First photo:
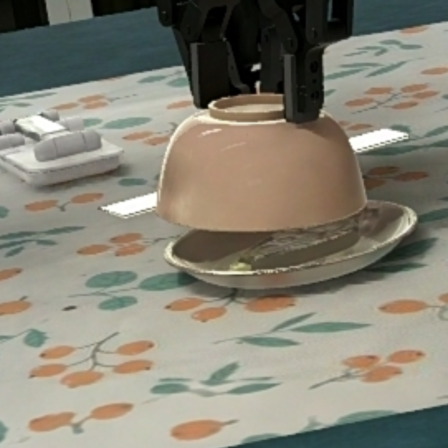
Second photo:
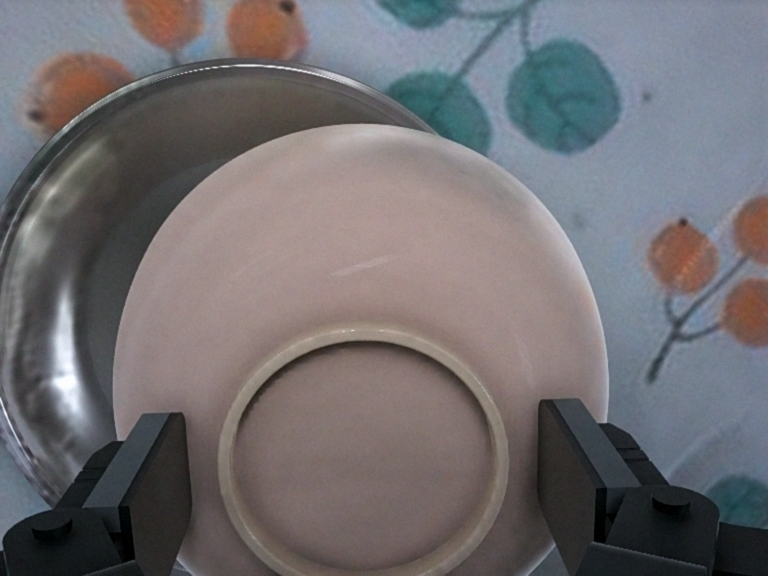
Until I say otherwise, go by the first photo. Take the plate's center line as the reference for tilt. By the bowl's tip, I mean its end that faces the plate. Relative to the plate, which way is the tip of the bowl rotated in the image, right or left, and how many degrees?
Left, 6 degrees

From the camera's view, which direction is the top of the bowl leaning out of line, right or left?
Right

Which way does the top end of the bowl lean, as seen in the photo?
Right

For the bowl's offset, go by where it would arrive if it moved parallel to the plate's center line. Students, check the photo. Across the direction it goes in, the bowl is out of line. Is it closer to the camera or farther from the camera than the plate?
Farther

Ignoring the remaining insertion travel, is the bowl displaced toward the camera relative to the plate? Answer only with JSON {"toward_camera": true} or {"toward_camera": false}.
{"toward_camera": false}

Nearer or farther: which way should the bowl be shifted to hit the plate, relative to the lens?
Nearer

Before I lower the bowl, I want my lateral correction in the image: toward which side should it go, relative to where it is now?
The right.
